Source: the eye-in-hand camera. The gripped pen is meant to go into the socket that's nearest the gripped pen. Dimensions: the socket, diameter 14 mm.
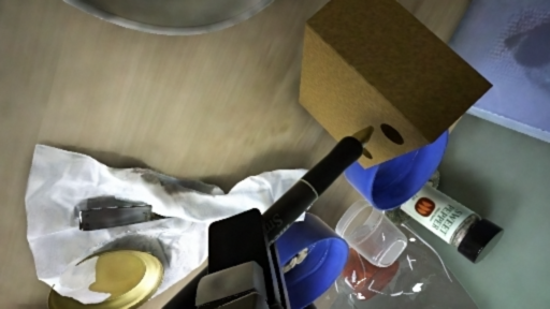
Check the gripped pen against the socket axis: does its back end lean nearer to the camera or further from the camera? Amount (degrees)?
16.3 deg nearer

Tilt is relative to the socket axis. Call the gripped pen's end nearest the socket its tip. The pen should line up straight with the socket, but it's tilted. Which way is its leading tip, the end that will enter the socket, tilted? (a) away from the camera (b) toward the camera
a
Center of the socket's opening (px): (391, 134)
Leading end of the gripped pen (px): (372, 127)
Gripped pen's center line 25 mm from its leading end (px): (339, 159)
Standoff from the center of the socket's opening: 5.3 mm
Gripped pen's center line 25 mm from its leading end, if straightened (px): (335, 162)
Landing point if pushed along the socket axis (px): (379, 120)
